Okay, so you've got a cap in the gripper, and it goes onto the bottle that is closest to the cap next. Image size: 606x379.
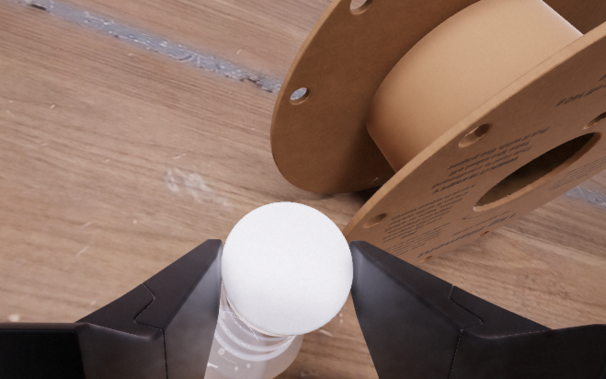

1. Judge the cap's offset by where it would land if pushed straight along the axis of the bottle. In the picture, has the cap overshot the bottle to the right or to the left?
It has overshot to the right.

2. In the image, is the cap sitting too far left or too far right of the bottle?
Right

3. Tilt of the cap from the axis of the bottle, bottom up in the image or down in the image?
up

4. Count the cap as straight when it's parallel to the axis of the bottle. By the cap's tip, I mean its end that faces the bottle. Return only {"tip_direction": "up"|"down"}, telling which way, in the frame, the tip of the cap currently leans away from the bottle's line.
{"tip_direction": "up"}

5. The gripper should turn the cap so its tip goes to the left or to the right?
So the tip goes to the left.

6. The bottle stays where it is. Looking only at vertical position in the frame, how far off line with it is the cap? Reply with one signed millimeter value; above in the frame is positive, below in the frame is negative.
+2.8 mm

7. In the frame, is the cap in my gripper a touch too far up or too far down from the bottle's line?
up

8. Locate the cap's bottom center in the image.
[281, 274]

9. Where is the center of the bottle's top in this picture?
[268, 292]

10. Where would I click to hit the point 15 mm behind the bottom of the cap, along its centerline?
[286, 266]

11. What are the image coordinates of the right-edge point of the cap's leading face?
[339, 280]

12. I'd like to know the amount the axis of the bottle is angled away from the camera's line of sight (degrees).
28.1°

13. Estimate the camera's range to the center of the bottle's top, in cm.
13.0 cm

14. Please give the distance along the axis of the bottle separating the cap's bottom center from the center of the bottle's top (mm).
8.5 mm

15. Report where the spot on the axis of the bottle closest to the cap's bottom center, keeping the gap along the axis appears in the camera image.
[276, 282]

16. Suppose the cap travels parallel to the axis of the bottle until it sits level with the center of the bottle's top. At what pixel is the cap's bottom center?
[272, 285]
